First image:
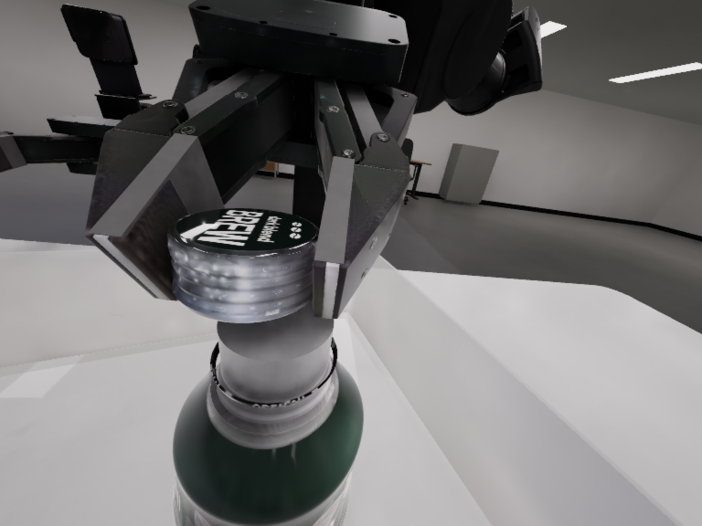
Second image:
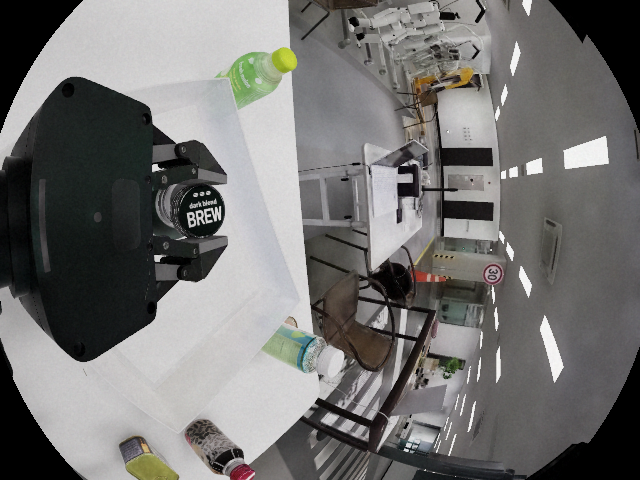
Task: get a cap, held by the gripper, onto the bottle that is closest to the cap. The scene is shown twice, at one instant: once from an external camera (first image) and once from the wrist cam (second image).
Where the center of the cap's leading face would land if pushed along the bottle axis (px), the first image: (254,311)
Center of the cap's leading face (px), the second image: (193,211)
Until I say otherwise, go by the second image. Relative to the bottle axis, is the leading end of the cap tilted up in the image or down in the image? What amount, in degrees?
0.3 degrees up
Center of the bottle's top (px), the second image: (190,201)
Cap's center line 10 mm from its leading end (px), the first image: (253,252)
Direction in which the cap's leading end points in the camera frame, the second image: [-0.81, -0.08, 0.58]
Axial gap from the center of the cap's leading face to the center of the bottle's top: 9.7 mm
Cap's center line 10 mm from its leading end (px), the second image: (198,211)
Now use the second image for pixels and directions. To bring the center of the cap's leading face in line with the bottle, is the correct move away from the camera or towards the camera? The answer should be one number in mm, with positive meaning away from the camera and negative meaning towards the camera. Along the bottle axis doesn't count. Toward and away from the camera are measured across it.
2.3
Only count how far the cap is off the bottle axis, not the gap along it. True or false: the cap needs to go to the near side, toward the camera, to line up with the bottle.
False
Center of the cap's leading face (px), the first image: (253,284)
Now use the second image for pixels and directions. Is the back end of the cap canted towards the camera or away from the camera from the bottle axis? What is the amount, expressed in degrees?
1.1 degrees towards
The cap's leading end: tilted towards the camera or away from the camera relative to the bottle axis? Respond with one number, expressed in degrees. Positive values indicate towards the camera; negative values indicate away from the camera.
-1.1
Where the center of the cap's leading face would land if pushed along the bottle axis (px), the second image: (188,211)
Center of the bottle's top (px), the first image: (279,317)
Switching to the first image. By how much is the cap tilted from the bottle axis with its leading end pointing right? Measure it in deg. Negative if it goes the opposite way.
0.1
